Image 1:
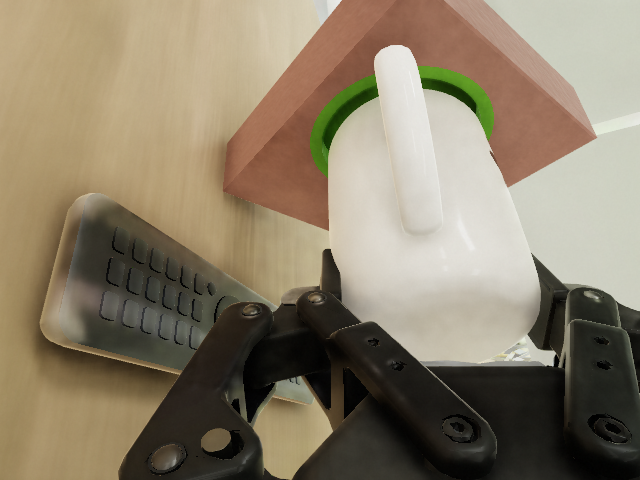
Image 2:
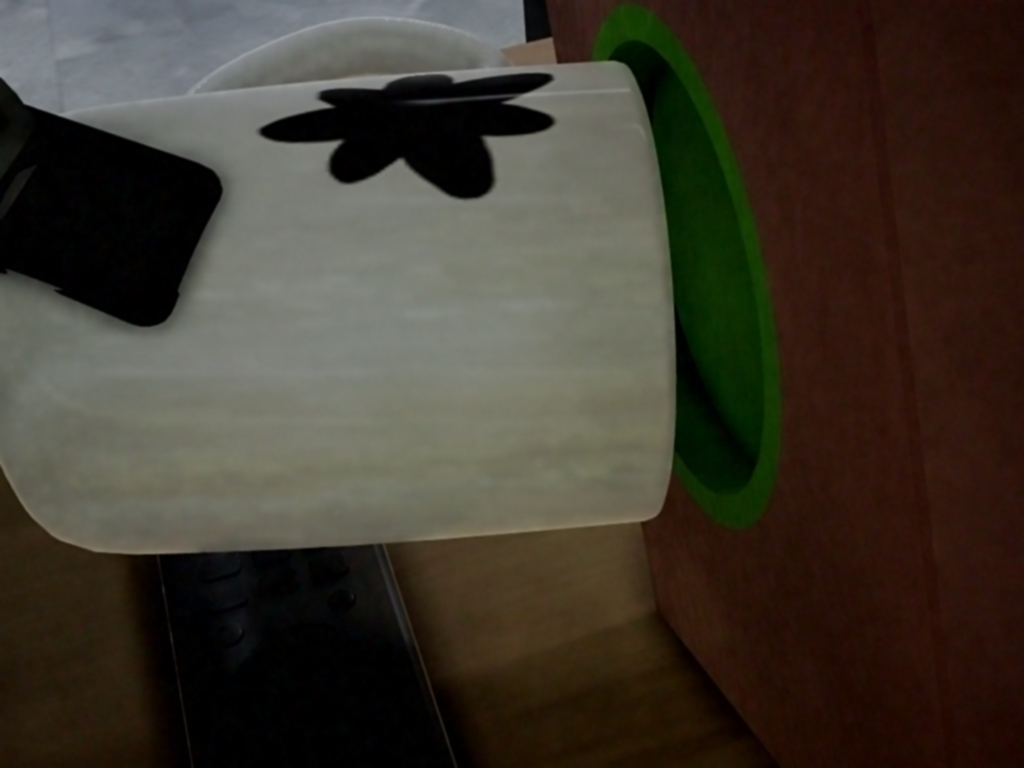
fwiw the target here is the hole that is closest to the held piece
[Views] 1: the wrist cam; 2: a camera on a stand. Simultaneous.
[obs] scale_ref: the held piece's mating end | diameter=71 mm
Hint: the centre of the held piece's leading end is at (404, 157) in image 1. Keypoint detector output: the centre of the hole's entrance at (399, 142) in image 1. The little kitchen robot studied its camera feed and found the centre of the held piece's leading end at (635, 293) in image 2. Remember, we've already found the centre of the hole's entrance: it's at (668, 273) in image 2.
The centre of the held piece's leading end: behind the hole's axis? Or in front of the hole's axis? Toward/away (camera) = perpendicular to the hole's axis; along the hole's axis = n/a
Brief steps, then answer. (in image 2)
Image 2: leading end at (635, 293), hole at (668, 273)
Image 1: leading end at (404, 157), hole at (399, 142)
Let g be the gap along the axis, d the offset away from image 2's camera, and s the offset downward in image 2
s ≈ 1.8 mm
In image 2 it looks 5.7 mm out along the axis: 0.96 g + 0.28 d = 5.7
In image 1 it looks 0.9 mm across the axis (right is positive): -0.76 d - 0.65 s = 0.9
Solving: g = 6.7 mm, d = -2.7 mm
Answer: in front
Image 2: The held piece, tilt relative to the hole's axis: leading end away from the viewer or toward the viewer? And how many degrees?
toward, 6°
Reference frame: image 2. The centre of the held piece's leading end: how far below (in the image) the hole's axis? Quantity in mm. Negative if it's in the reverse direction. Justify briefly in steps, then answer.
Leading end at (635, 293), hole at (668, 273)
Gap along the axis ≈ 6.7 mm
Pushed straight in, it lands at (675, 283)
Its miss has a component of 11.3 px toward the bottom of the picture
Scale that way ≈ 6.31 px/mm
Offset = 11.3 / 6.31 = 1.8 mm
Answer: 1.8
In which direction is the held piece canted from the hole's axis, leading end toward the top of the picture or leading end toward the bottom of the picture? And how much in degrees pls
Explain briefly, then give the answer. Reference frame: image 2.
Leading end at (635, 293)
50 mm back along its center line: (315, 317)
If it were straight, that would be at (321, 368)
The difference has a component of 51.0 px toward the top of the picture
At about 6.55 px/mm, that's 51.0 / 6.55 = 7.8 mm
Its rear end leans asin(7.8 / 50) = 9° that way, so its leading end points toward the bottom of the picture
Answer: down, 9°
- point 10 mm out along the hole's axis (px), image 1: (402, 158)
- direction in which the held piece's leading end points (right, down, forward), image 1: [0.00, -0.75, 0.66]
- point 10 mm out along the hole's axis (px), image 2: (608, 287)
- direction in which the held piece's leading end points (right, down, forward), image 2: [1.00, -0.08, 0.04]
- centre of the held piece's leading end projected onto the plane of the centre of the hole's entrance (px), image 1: (402, 146)
